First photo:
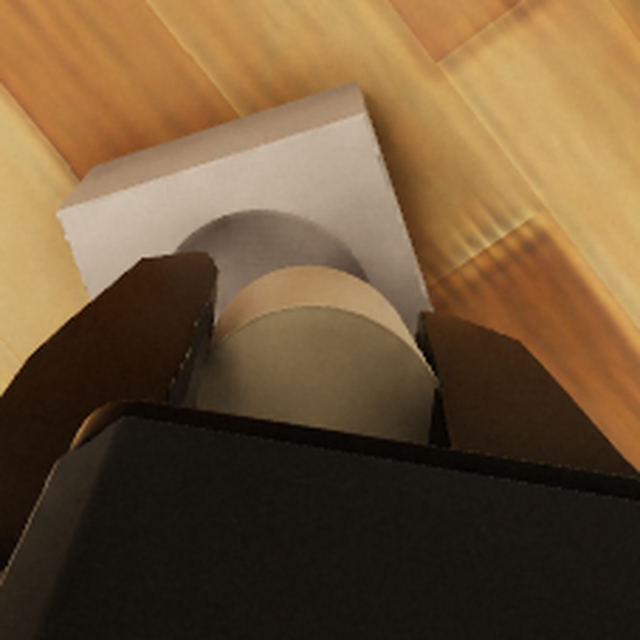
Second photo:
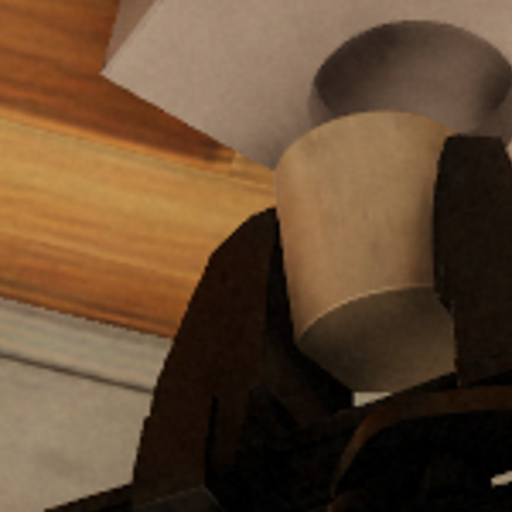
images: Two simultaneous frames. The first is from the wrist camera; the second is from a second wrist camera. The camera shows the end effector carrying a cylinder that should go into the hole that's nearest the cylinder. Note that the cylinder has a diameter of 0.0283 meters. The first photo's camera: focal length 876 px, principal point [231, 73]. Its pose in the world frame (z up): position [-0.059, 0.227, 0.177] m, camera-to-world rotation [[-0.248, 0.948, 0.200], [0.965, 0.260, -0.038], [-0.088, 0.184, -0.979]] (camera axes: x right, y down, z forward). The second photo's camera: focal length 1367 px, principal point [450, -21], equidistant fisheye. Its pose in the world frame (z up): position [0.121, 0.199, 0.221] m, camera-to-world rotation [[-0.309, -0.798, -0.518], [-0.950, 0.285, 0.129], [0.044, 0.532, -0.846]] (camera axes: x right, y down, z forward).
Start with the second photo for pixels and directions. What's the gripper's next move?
Swing the cylinder's tail end 8 deg left and 13 deg toward the camera, pivoting on its leading end. Shift the cylinder 7 mm right and 2 mm toward the camera. Then push it straight in.
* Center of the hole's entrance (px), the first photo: [263, 314]
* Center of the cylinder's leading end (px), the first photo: [310, 372]
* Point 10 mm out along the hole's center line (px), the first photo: [260, 348]
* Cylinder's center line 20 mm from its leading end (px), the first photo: [312, 418]
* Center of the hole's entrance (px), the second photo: [415, 109]
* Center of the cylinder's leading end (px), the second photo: [370, 171]
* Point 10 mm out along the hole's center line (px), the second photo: [417, 151]
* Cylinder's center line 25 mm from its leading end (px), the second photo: [395, 317]
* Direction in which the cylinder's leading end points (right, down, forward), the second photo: [-0.17, -0.70, 0.69]
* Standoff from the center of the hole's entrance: 12 mm
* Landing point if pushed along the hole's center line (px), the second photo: [370, 120]
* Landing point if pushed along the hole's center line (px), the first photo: [310, 330]

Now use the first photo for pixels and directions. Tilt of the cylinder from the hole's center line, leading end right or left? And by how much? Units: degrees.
0 deg
